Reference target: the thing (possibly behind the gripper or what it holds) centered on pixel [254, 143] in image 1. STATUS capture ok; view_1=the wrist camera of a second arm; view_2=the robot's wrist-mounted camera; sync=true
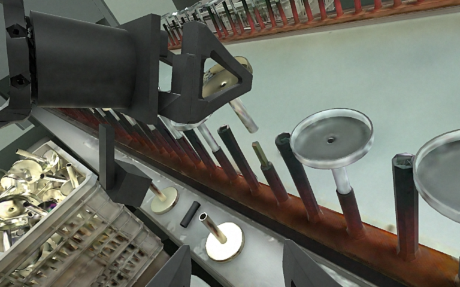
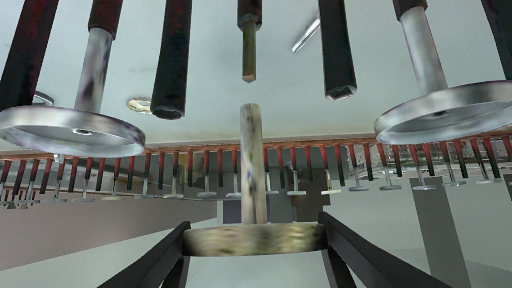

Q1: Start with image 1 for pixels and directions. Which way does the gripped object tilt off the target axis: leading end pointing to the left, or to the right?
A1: right
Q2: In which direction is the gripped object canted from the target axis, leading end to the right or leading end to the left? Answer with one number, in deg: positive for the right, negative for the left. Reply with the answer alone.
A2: 6
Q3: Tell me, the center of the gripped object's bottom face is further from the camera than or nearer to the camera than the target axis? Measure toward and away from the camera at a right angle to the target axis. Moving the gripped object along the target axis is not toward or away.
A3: further
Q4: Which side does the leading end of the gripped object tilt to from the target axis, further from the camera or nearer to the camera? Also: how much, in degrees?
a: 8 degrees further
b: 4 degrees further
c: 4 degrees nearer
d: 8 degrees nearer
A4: b
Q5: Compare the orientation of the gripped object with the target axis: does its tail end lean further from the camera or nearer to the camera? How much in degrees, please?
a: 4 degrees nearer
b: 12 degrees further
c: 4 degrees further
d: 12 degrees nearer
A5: a
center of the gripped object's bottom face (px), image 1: [253, 129]
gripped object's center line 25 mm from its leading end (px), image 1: [243, 114]
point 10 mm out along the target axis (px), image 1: [251, 137]
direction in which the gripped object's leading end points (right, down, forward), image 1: [0.50, 0.62, 0.60]
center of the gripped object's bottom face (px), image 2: [250, 109]
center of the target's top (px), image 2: [249, 79]
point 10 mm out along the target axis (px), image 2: [249, 94]
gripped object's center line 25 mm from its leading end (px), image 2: [251, 147]
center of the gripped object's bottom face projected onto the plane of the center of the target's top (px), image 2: [249, 86]
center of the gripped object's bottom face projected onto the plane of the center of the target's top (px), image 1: [258, 139]
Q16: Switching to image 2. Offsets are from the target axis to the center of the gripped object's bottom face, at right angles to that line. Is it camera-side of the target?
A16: No.
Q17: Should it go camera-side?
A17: Yes.
